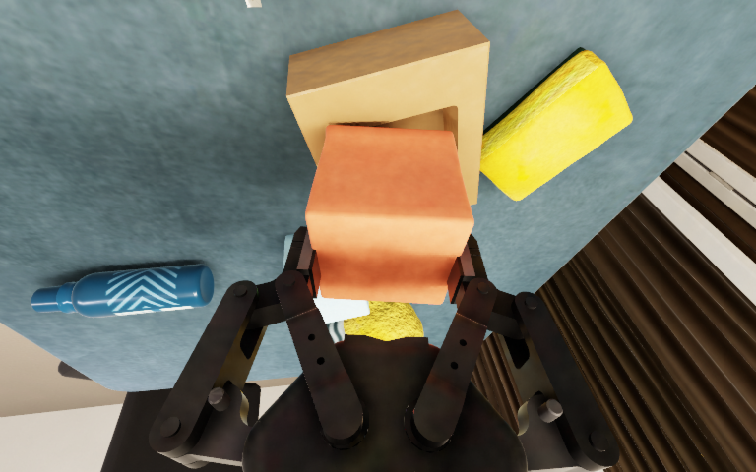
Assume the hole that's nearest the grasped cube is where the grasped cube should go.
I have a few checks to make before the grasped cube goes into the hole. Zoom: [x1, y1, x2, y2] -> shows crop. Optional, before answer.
[200, 40, 530, 370]
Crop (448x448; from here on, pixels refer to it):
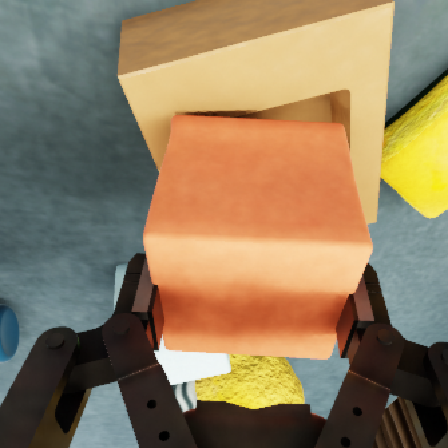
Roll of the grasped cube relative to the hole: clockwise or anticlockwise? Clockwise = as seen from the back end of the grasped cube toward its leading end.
Clockwise
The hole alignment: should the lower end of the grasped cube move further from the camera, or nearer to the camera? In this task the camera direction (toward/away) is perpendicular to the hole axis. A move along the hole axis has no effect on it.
Further
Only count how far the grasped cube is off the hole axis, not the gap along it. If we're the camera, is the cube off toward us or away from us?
toward us
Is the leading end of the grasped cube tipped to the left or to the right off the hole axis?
Right
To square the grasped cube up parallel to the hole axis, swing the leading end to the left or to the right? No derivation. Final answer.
Left
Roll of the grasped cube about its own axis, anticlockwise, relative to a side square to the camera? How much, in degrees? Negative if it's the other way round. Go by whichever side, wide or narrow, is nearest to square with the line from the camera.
-3
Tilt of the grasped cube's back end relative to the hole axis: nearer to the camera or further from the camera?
Nearer
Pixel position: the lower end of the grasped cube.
[253, 185]
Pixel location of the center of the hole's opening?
[275, 177]
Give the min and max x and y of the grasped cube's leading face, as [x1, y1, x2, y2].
[171, 112, 344, 240]
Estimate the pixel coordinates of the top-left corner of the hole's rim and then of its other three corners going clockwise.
[178, 131], [351, 87], [349, 212], [218, 244]
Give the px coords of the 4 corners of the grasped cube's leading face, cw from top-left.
[171, 112], [344, 121], [314, 240], [183, 233]
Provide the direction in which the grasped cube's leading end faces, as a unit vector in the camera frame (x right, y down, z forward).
[0.02, -0.76, 0.65]
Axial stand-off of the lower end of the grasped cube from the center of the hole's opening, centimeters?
0.75 cm
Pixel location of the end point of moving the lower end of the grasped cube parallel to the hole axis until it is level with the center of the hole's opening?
[250, 175]
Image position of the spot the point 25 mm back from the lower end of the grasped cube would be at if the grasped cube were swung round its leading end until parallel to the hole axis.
[262, 222]
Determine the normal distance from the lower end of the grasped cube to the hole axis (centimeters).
1.25
